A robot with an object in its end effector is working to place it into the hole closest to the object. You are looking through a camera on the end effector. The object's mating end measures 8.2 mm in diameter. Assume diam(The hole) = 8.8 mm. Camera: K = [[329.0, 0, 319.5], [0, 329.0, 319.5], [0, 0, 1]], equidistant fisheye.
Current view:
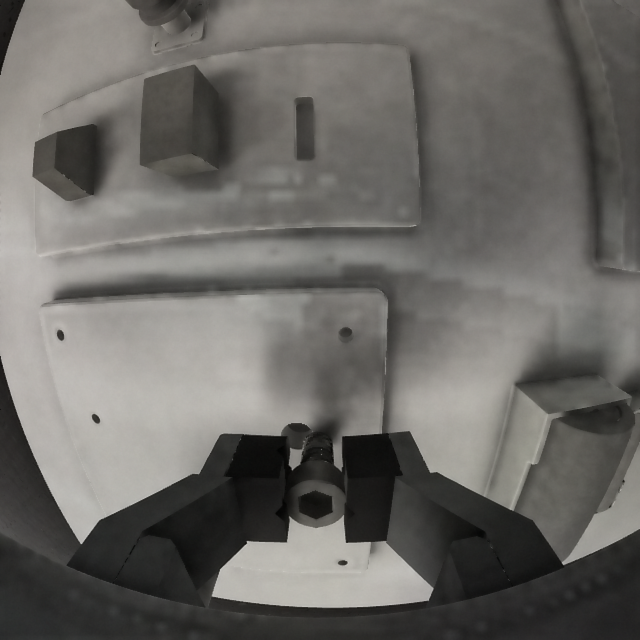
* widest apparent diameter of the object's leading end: 30 px
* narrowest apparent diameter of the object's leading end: 26 px
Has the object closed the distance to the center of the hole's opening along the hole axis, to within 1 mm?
yes
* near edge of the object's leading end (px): (319, 430)
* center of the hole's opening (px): (297, 436)
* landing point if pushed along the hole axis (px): (318, 442)
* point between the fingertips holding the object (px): (316, 457)
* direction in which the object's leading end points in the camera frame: [0.01, -0.09, 1.00]
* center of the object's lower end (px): (317, 443)
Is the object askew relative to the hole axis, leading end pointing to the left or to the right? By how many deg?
0°
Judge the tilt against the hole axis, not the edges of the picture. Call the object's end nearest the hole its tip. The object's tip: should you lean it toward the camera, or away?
toward
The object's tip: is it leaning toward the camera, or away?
away
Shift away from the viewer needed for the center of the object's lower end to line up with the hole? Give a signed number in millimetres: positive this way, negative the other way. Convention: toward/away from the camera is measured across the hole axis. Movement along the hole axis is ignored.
-1
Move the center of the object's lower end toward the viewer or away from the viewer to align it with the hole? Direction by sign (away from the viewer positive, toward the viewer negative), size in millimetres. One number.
-1
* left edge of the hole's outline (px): (281, 434)
